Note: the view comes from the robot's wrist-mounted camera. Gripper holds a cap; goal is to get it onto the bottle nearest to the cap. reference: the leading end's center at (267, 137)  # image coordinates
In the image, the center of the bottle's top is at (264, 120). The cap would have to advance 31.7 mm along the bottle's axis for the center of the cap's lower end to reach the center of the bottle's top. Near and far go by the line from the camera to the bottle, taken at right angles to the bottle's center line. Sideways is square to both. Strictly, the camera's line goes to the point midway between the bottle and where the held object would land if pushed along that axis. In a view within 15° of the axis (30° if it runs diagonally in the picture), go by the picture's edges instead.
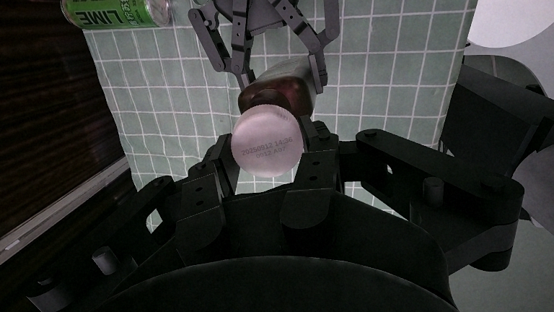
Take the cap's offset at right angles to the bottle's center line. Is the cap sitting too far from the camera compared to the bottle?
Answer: No
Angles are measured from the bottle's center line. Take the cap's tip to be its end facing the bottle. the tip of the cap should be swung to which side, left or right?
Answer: right
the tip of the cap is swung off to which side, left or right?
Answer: left
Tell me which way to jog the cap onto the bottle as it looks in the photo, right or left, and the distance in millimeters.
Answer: Left, 7.1 millimeters
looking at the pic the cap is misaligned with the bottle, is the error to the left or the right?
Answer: to the right
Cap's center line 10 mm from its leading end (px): (267, 144)
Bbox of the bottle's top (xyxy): [241, 97, 287, 142]
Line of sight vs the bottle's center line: 25 deg
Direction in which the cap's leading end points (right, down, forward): [-0.05, -0.49, 0.87]
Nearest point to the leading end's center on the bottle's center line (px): (252, 138)
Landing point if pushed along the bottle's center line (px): (277, 119)
